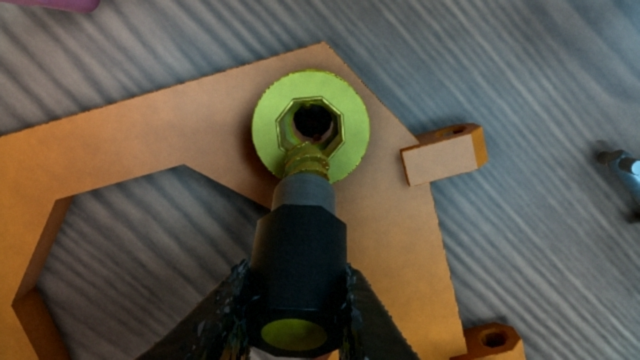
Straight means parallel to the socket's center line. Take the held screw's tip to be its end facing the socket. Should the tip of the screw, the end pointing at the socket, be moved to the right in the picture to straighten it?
No

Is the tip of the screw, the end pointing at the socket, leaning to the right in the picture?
Yes

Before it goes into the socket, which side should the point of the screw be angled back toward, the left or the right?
It should be angled back toward the left.

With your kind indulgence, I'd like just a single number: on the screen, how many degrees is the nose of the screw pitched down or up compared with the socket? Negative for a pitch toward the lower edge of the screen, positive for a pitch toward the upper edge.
+29°

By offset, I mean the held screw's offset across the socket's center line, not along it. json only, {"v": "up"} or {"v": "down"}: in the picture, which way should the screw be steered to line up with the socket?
{"v": "up"}

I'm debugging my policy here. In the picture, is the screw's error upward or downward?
Downward
